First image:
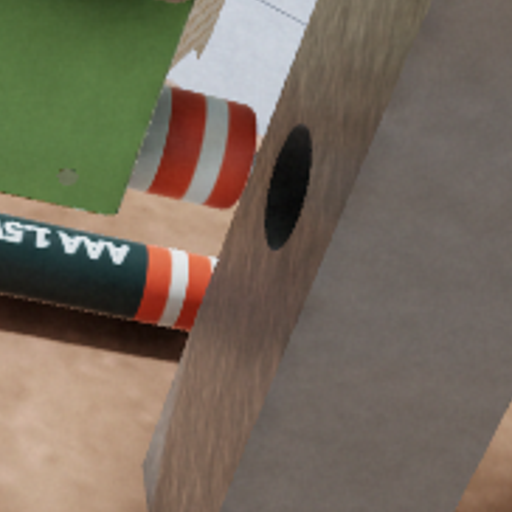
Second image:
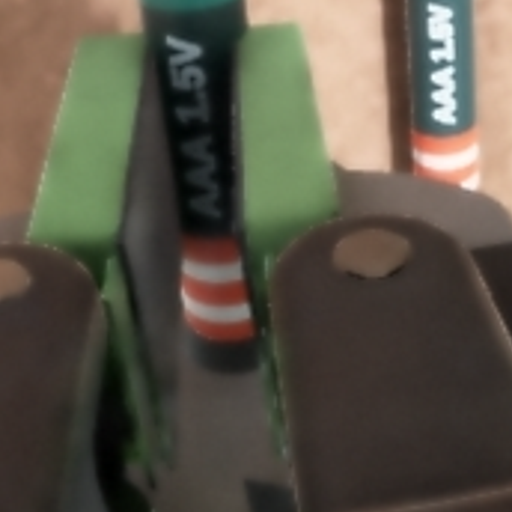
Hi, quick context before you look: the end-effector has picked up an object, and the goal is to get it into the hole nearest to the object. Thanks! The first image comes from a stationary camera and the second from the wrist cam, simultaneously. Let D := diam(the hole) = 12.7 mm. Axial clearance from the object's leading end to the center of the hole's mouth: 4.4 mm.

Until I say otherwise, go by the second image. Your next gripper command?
Shift the object 2.0 mm away from the camera. Then guide it straight in.
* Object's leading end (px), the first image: (251, 161)
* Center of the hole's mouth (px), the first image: (287, 187)
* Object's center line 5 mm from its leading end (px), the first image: (202, 149)
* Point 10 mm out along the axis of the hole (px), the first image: (190, 164)
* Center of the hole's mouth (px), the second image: (237, 338)
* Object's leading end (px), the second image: (233, 320)
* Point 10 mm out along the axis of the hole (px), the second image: (227, 272)
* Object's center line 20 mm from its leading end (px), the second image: (213, 173)
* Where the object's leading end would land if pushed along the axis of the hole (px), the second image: (237, 348)
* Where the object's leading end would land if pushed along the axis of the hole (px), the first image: (294, 171)
